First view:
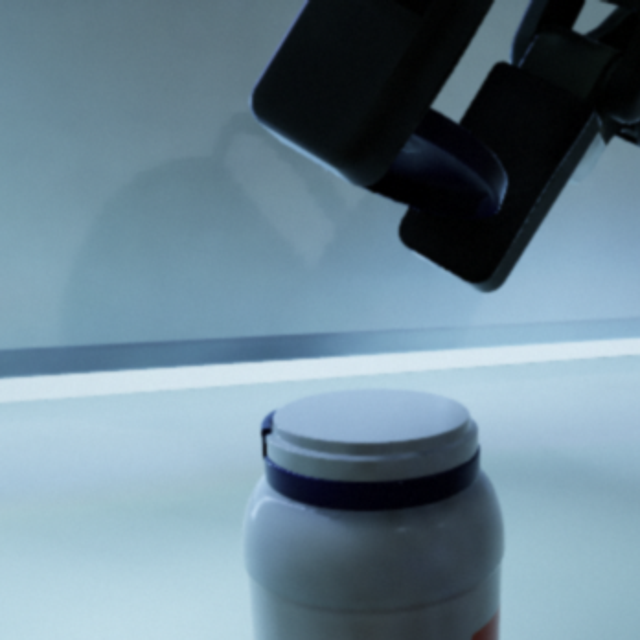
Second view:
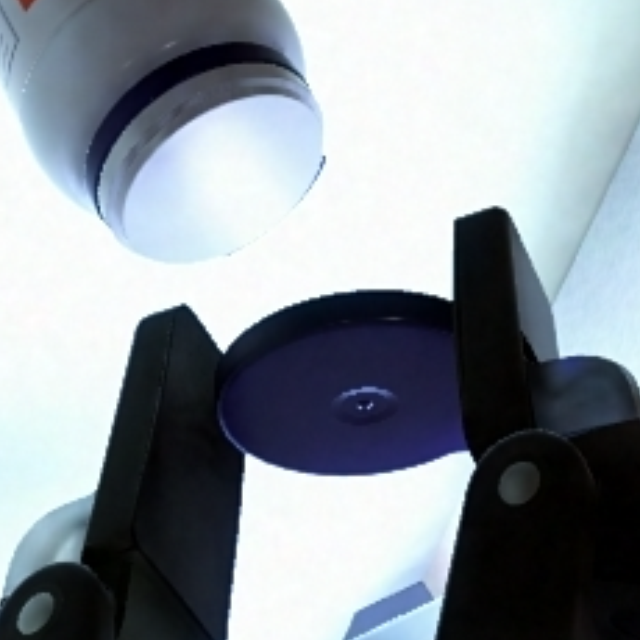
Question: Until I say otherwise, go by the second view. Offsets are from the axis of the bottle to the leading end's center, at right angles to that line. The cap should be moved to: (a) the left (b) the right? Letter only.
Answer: a
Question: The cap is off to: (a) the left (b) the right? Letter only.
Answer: b
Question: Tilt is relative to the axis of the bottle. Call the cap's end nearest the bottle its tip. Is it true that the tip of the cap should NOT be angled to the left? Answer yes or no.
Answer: no
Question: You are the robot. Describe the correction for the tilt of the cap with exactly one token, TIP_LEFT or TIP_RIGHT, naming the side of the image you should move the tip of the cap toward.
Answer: TIP_LEFT
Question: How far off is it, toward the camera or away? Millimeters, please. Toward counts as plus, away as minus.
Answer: +4.0 mm
